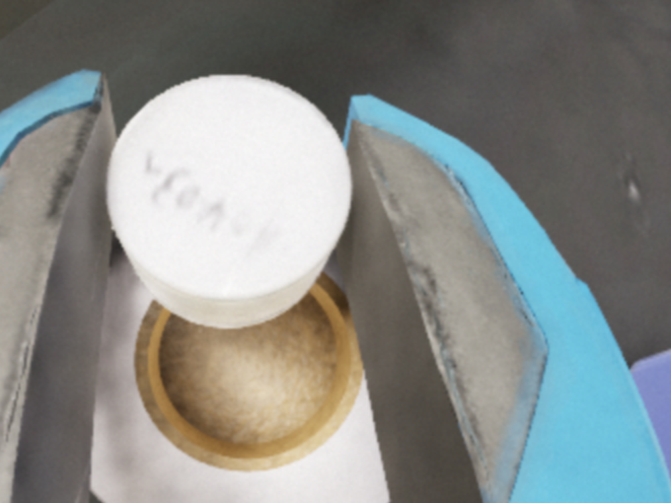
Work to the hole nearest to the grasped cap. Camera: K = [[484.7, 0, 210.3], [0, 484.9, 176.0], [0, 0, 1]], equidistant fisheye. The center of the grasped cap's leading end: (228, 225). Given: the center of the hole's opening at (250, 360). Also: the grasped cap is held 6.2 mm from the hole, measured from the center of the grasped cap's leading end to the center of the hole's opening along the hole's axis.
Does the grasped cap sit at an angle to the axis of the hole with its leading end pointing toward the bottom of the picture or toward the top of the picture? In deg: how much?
down, 6°
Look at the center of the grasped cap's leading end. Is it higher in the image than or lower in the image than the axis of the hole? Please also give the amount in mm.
higher, 26.9 mm
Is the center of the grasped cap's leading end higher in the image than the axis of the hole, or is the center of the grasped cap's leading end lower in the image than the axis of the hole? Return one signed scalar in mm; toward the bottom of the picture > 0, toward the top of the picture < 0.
-26.9
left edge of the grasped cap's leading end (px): (126, 225)
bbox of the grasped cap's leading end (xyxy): [127, 135, 329, 327]
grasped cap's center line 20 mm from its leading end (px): (228, 184)
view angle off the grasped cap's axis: 19°
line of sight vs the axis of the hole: 4°
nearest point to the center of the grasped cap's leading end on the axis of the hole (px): (251, 362)
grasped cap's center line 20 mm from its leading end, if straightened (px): (226, 196)
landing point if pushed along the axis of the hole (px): (228, 231)
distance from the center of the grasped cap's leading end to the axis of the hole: 27.2 mm
